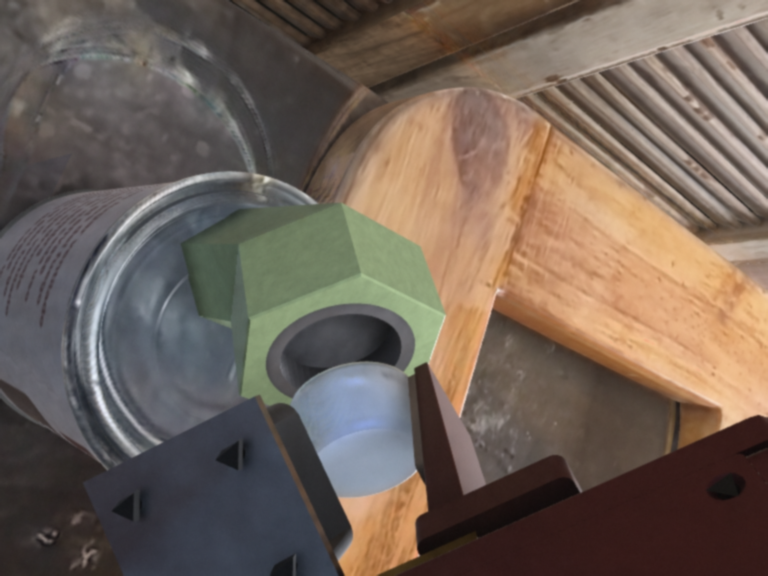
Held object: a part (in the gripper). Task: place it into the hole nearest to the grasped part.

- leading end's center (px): (352, 404)
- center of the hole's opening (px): (341, 357)
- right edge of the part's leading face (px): (414, 389)
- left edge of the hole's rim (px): (281, 371)
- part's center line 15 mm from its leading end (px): (364, 455)
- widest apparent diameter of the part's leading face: 129 px
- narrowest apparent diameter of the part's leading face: 78 px
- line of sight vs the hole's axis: 50 degrees
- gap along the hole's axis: 19.9 mm
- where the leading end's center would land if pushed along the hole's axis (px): (338, 344)
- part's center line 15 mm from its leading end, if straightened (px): (364, 455)
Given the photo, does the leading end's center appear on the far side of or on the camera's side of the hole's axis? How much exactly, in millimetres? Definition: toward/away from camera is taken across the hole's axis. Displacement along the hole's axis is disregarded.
camera's side, 5.4 mm
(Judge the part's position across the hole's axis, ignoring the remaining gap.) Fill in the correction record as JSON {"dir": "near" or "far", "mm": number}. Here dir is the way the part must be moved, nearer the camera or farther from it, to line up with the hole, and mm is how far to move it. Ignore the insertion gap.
{"dir": "far", "mm": 5.4}
